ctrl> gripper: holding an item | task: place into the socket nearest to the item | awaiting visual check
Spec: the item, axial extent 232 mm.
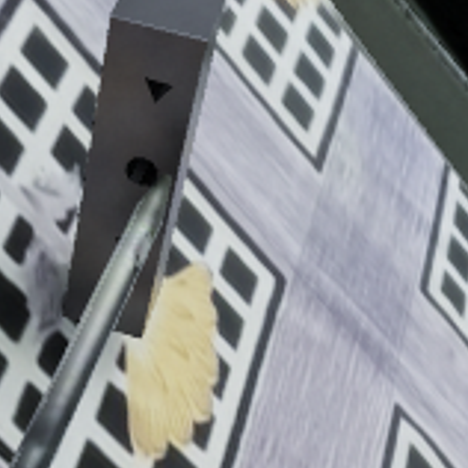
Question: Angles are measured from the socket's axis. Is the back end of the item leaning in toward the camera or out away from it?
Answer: toward
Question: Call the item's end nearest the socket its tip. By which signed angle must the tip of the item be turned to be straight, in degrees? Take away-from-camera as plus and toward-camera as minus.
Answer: -6.1°
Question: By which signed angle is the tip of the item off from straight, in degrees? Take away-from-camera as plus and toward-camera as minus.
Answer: +6.1°
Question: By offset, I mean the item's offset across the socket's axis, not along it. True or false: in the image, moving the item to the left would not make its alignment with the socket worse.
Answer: True
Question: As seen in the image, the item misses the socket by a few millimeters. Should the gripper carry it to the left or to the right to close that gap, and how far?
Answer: To the left, 5 mm
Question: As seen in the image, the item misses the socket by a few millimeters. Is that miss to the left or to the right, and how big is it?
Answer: To the right, 5 mm
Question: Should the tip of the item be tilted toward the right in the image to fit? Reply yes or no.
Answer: no
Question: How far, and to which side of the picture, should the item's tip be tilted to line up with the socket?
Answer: 2.6° to the left
